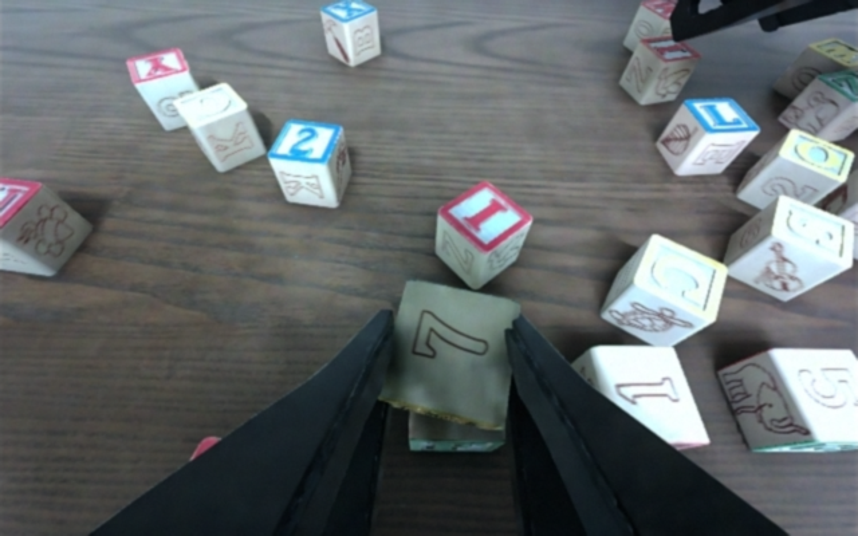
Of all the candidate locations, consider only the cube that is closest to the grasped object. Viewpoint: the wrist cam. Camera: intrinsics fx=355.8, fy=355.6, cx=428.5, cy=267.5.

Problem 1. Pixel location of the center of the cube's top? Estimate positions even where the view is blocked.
[457, 388]
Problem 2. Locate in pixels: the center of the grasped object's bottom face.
[447, 366]
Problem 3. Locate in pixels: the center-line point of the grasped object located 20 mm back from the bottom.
[450, 354]
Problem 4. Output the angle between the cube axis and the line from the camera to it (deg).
15°
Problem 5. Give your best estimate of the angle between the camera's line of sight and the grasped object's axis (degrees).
9°
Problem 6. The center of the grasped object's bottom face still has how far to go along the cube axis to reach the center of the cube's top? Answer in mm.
Hard to tell when looking along the axis: about 2 to 15 mm. A side view would settle it.
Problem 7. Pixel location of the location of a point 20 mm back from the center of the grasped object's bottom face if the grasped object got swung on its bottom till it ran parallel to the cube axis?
[452, 344]
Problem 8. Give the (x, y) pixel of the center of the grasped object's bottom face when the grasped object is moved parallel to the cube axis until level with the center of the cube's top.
[446, 370]
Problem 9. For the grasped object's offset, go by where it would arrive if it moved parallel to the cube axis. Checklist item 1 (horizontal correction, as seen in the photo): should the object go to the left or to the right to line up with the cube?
Right
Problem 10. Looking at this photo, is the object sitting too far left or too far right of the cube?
It's sitting too far left.
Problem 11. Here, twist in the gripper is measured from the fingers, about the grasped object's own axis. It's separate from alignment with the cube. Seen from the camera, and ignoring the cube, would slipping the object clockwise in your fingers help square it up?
No
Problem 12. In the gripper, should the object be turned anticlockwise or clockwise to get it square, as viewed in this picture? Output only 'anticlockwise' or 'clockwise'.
anticlockwise
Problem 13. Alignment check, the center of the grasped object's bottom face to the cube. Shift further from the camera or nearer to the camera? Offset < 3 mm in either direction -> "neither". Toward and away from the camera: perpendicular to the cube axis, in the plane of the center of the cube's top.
nearer
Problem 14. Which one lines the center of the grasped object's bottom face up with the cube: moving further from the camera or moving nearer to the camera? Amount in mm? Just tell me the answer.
nearer, 4.4 mm
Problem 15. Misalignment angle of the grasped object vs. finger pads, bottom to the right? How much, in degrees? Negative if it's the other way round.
-1
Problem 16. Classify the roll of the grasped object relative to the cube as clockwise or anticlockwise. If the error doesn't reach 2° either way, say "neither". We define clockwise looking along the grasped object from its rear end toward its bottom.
clockwise
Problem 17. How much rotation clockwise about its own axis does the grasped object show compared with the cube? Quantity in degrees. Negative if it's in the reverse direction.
12
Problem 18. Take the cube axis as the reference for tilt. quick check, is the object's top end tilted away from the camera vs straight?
no
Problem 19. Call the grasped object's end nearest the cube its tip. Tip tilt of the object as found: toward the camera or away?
As found, the tip is tilted 8° away from the camera.
